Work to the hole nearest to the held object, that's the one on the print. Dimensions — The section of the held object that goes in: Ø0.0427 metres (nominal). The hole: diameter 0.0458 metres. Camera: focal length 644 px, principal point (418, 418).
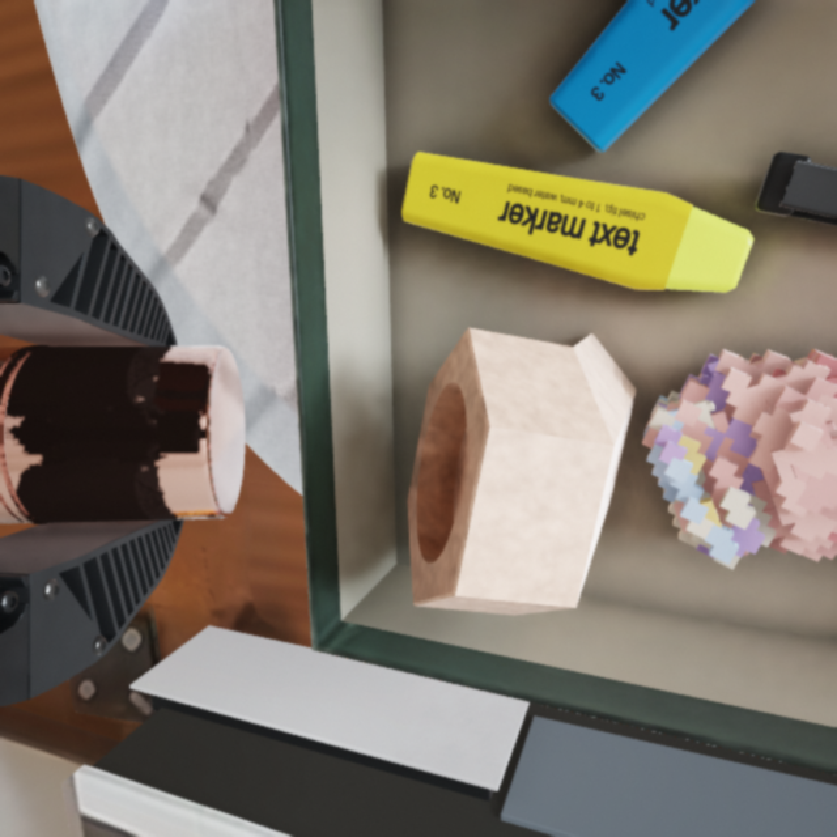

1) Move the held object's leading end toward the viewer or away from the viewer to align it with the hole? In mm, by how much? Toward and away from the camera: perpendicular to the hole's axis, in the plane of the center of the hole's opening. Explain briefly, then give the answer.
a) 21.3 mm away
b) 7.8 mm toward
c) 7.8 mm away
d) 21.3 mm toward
Leading end at (229, 431), hole at (438, 471)
Gap along the axis ≈ 52.7 mm
Pushed straight in, it lands at (433, 460)
Its miss has a component of 7.0 px away from the viewer
Scale that way ≈ 0.9 px/mm
Offset = 7.0 / 0.9 = 7.8 mm
So: b
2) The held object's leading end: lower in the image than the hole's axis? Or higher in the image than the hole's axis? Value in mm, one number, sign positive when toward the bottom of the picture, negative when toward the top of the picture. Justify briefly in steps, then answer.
Leading end at (229, 431), hole at (438, 471)
Gap along the axis ≈ 52.7 mm
Pushed straight in, it lands at (433, 460)
Its miss has a component of 9.7 px toward the top of the picture
Scale that way ≈ 3.86 px/mm
Offset = 9.7 / 3.86 = 2.5 mm
So: -2.5
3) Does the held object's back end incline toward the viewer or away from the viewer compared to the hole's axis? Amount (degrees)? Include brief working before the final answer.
If it were straight, the held object would be seen about 95° from end-on
It's seen about 102° from end-on
Its back end leans 102 - 95 = 7° away from the viewer, so its leading end points toward the viewer
So: 7° away
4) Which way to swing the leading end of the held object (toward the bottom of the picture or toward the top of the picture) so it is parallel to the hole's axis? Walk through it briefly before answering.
Leading end at (229, 431)
50 mm back along its center line: (21, 434)
If it were straight, that would be at (10, 400)
The difference has a component of 32.6 px toward the bottom of the picture
At about 4.2 px/mm, that's 32.6 / 4.2 = 7.8 mm
Its back end leans asin(7.8 / 50) = 9° that way, so its leading end points toward the top of the picture
So: down
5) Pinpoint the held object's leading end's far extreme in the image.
(246, 433)
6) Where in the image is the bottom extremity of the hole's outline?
(426, 562)
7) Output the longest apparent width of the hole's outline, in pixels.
182
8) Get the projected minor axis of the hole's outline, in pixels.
44
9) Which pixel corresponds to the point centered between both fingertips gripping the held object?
(140, 432)
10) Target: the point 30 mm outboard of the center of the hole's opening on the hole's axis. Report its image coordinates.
(320, 455)
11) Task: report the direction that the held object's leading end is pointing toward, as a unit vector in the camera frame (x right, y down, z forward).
[1.00, -0.01, 0.07]
